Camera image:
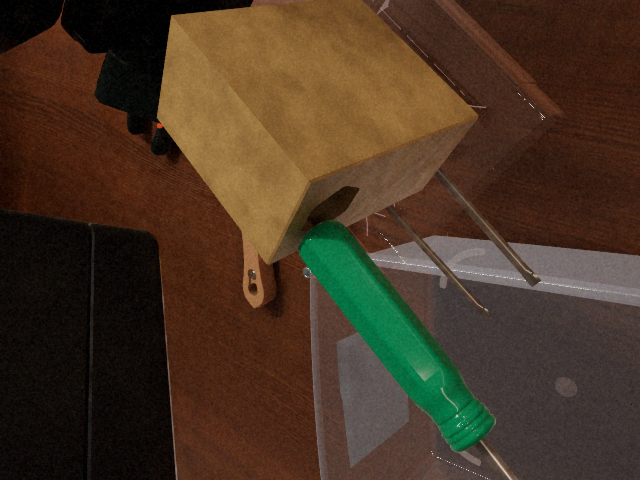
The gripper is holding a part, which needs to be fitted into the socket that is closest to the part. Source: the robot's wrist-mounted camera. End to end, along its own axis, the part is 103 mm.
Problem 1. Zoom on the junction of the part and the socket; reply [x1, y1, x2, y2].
[170, 140, 460, 430]
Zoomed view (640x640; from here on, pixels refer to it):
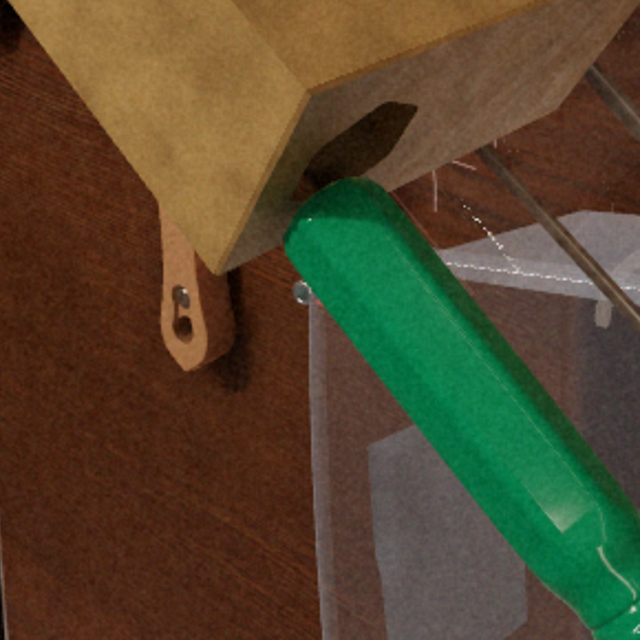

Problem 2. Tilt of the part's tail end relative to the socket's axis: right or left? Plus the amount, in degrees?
1 degree left

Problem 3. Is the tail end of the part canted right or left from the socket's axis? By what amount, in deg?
1 degree left

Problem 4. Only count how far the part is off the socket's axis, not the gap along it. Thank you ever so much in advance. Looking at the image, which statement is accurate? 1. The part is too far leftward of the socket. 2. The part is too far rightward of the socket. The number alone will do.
1

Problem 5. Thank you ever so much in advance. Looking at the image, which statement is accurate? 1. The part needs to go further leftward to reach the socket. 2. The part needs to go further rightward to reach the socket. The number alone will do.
2

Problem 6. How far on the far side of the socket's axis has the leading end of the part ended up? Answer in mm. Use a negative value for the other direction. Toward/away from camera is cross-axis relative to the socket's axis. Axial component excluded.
0.1
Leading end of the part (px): (318, 200)
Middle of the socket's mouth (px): (354, 153)
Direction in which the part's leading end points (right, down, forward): [-0.59, -0.75, 0.28]
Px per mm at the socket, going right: 10.1
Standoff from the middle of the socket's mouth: 1.4 mm
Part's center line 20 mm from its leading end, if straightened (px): (445, 358)
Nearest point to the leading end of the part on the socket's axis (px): (363, 163)
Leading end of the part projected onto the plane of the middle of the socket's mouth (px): (310, 190)
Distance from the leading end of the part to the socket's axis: 5.7 mm
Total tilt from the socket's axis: 1 degree
